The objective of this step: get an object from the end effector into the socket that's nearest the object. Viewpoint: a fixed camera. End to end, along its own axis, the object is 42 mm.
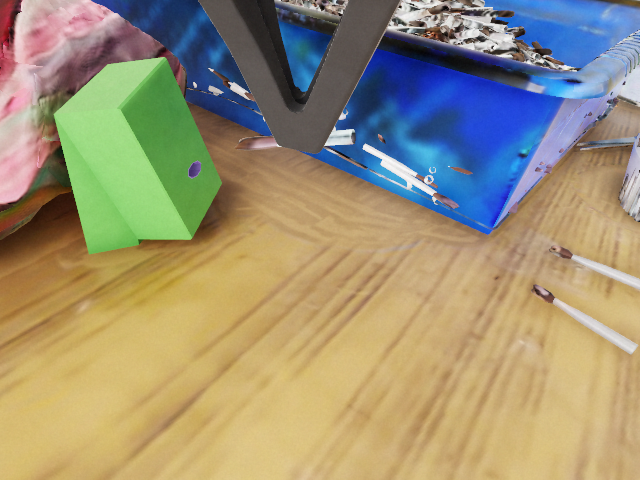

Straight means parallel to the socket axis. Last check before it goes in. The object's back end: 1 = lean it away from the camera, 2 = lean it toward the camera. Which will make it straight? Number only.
1
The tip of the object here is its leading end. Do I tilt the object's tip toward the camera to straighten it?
Yes.
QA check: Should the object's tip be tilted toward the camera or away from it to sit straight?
The tip should be tilted 4.9° toward the camera.
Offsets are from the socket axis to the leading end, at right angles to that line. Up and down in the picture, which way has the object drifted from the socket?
Up
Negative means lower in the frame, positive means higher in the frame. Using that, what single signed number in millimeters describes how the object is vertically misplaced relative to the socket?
+8 mm
